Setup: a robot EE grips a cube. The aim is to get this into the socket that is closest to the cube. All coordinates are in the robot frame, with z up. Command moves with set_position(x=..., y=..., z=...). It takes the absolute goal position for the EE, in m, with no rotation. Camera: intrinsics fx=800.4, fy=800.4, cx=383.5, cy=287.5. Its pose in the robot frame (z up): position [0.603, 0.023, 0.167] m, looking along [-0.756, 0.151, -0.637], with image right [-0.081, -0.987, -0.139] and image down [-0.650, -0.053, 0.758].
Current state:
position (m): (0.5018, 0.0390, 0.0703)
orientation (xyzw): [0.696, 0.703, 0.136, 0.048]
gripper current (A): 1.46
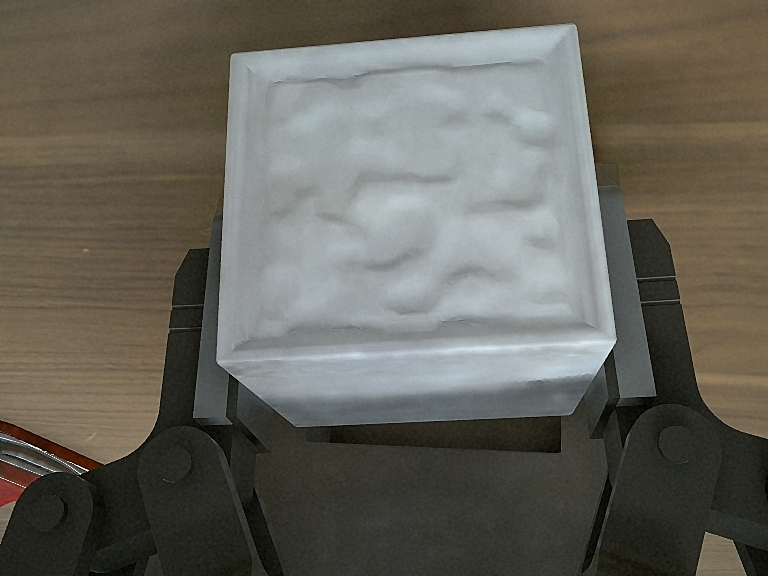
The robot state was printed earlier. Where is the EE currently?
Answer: (0.5018, 0.0390, 0.0703)

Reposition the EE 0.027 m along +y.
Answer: set_position(x=0.5018, y=0.0660, z=0.0703)
